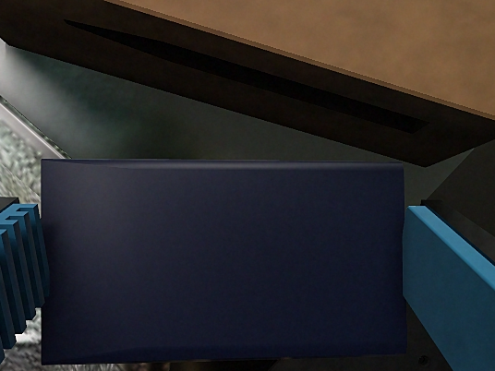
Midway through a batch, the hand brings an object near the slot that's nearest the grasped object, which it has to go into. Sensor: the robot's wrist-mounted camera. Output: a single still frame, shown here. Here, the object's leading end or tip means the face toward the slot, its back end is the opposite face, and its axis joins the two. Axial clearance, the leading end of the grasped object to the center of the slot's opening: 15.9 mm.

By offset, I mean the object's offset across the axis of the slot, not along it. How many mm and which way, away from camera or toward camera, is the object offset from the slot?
0.9 mm toward the camera.

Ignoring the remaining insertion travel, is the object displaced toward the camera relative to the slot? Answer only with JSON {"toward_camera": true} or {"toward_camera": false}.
{"toward_camera": true}

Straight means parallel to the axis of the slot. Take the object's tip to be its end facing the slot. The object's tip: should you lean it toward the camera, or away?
toward

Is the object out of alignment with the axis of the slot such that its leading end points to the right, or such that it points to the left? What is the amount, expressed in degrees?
left, 15°

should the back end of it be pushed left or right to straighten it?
left
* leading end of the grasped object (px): [225, 160]
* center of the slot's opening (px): [248, 76]
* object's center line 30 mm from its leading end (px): [227, 326]
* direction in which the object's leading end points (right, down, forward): [-0.01, -1.00, 0.02]
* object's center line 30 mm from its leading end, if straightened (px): [183, 320]
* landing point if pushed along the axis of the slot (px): [248, 75]
